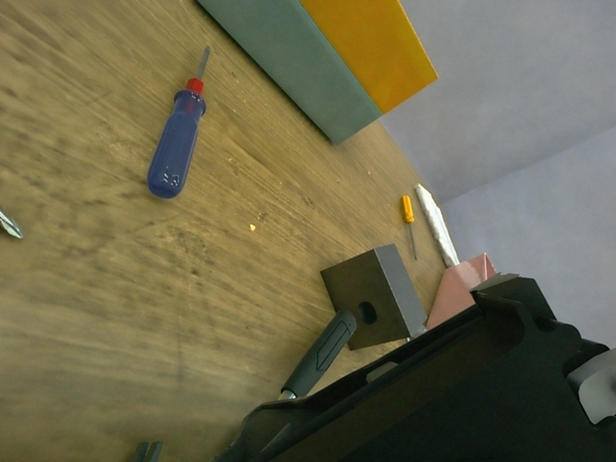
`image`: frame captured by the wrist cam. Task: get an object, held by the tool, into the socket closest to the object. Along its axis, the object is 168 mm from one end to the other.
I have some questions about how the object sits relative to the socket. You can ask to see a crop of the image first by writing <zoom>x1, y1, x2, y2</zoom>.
<zoom>270, 280, 380, 390</zoom>
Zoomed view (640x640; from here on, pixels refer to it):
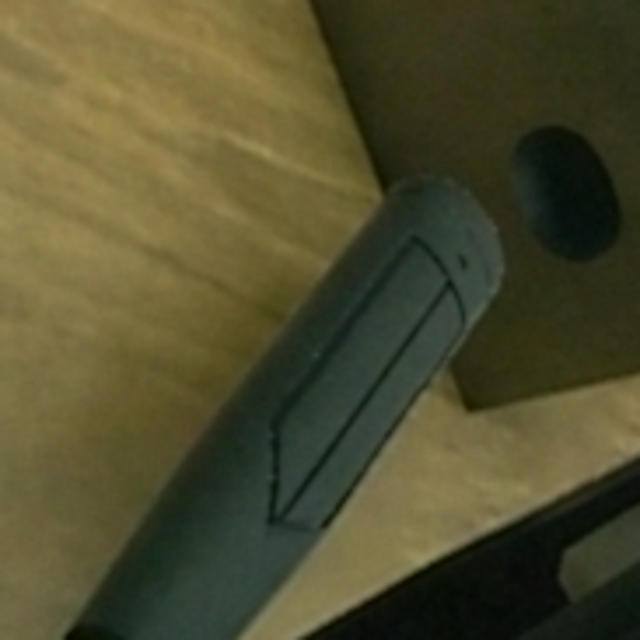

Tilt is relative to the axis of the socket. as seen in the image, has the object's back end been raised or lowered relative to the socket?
it's been lowered.

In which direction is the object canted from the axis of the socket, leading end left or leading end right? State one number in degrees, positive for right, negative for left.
-4

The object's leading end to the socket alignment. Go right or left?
right

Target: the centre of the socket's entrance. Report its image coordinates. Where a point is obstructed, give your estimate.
[564, 193]

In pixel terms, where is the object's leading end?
[448, 232]

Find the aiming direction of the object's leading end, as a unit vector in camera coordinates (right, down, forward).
[0.49, -0.25, 0.84]

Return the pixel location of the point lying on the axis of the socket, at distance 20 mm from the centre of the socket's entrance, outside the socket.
[505, 234]

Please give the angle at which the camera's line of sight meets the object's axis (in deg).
38°

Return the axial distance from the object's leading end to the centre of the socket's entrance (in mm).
22.9 mm

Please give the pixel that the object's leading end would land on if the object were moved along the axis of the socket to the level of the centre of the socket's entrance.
[519, 185]

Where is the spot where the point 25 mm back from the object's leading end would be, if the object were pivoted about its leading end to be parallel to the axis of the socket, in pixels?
[356, 292]
